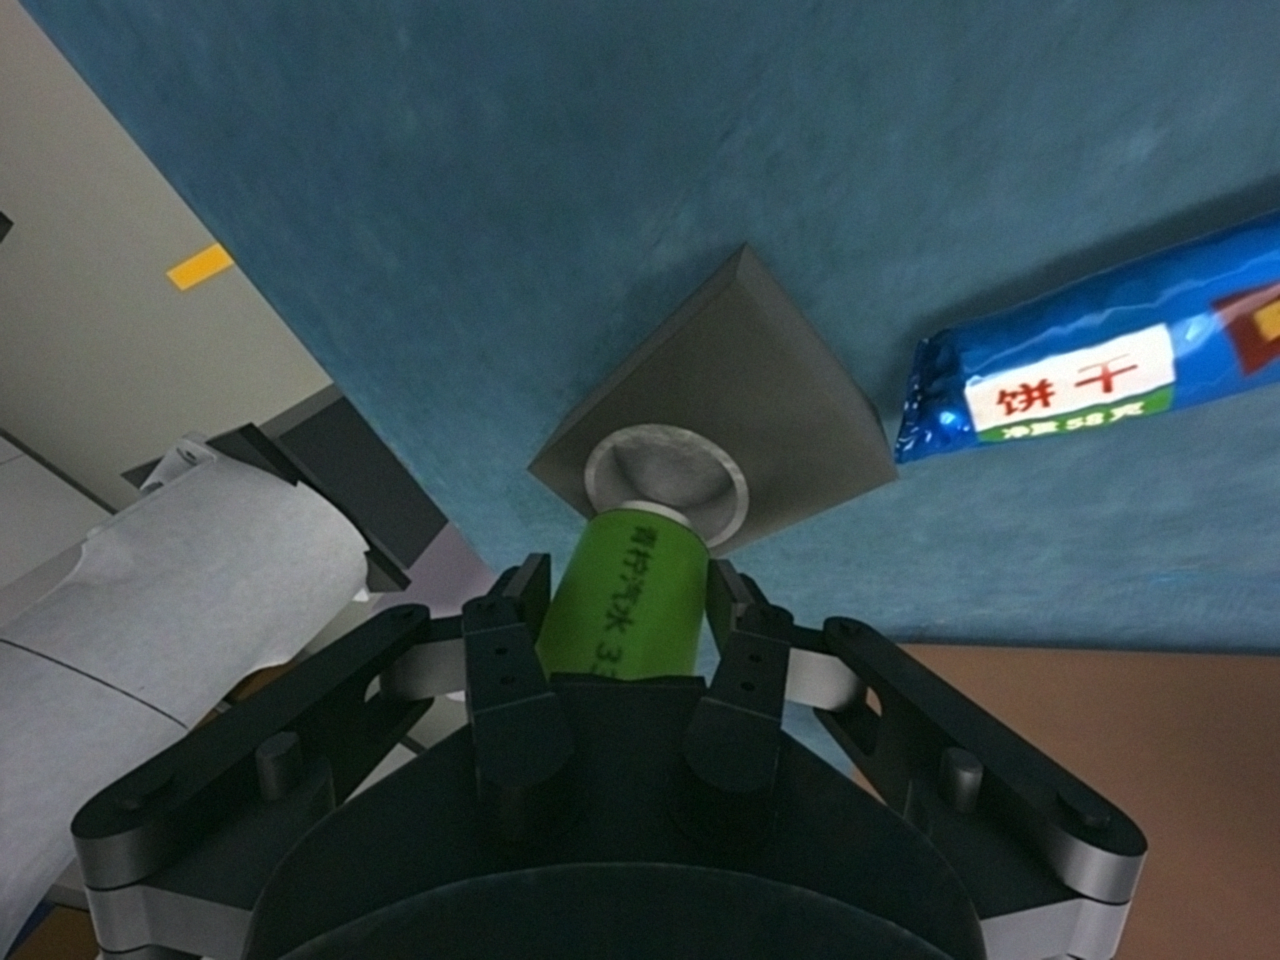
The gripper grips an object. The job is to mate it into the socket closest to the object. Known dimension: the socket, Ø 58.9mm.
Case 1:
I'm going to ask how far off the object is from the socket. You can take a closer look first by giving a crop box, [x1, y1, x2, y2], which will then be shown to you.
[540, 380, 880, 720]
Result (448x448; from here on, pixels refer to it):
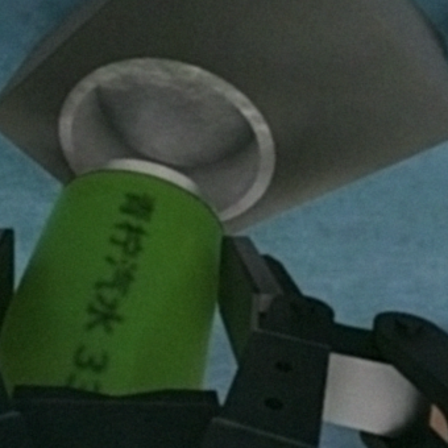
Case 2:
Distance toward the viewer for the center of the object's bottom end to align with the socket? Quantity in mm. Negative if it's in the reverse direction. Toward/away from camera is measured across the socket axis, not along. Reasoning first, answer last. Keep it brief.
Leading end at (143, 210), socket at (162, 152)
Gap along the axis ≈ 6.5 mm
Pushed straight in, it lands at (148, 196)
Its miss has a component of 46.1 px away from the viewer
Scale that way ≈ 2.2 px/mm
Offset = 46.1 / 2.2 = 21.0 mm
Answer: 21.0
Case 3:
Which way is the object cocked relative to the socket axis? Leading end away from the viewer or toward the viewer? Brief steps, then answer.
If it were straight, the object would be seen about 49° from end-on
It's seen about 55° from end-on
Its back end leans 55 - 49 = 6° away from the viewer, so its leading end points toward the viewer
Answer: toward
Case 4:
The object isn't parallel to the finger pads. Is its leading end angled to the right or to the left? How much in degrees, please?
14° right
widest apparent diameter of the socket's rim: 193 px
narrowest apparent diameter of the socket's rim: 142 px
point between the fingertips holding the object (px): (117, 269)
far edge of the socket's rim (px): (143, 212)
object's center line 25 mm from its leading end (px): (123, 277)
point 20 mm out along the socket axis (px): (147, 198)
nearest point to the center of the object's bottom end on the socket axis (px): (157, 166)
